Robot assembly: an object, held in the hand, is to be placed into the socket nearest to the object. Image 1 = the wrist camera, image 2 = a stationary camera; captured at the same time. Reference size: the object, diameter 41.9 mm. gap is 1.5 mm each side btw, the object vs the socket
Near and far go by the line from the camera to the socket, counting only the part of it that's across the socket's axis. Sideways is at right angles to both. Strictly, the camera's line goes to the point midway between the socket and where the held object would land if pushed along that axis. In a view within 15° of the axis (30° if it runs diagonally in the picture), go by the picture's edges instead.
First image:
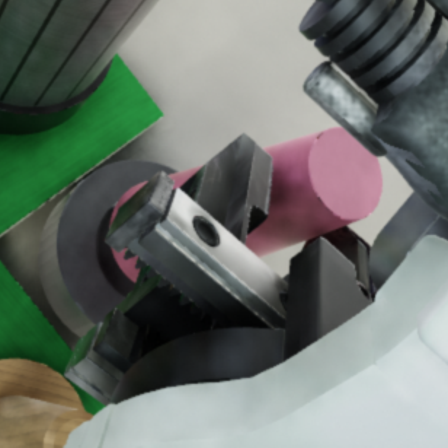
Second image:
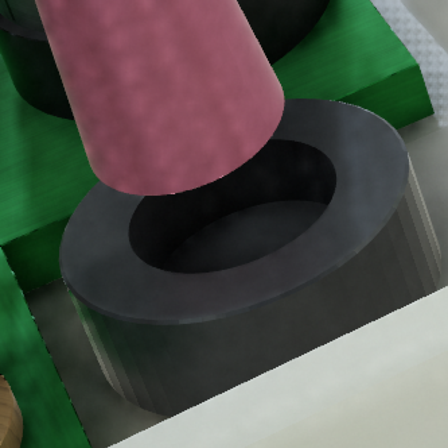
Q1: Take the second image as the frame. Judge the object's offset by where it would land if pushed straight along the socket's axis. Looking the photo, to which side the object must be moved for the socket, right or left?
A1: Right
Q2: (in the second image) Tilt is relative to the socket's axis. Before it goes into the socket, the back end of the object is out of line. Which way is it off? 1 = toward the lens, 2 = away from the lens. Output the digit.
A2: 1
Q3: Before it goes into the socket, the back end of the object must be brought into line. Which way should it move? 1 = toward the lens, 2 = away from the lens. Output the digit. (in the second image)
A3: 2
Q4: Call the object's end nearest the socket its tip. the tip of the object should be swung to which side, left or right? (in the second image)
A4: left
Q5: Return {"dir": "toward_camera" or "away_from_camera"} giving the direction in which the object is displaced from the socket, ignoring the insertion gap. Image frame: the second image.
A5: {"dir": "away_from_camera"}
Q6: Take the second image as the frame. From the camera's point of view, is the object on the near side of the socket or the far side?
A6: The far side.
